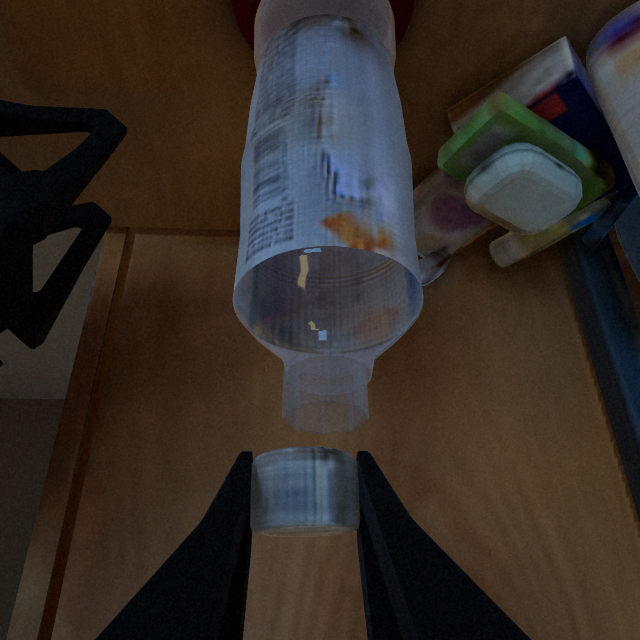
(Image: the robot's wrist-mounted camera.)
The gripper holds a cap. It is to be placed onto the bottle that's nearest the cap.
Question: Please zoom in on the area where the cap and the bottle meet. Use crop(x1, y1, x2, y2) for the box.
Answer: crop(230, 340, 450, 560)
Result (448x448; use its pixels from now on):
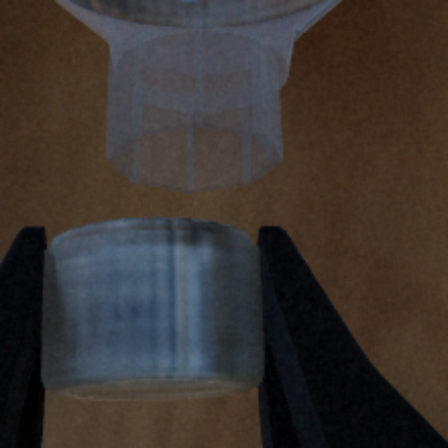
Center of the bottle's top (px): (194,160)
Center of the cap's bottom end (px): (151,239)
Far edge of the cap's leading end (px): (152,260)
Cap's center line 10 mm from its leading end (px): (152,315)
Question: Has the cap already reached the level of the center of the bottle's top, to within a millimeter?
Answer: No
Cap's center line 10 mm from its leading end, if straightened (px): (150,313)
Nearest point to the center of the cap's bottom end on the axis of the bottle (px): (194,227)
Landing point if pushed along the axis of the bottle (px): (152,172)
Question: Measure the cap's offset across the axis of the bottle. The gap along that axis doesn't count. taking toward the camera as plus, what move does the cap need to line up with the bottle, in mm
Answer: +4.4 mm
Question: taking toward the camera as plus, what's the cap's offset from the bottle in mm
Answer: -4.4 mm
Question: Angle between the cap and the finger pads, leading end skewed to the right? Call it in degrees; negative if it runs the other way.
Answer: -1
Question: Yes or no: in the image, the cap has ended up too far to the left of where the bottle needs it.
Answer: Yes
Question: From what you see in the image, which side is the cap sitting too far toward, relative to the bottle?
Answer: The left
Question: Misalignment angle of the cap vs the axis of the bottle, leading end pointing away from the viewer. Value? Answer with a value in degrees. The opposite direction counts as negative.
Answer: -7
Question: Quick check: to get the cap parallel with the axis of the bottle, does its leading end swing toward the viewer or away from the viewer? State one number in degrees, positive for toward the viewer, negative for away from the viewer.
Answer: -7
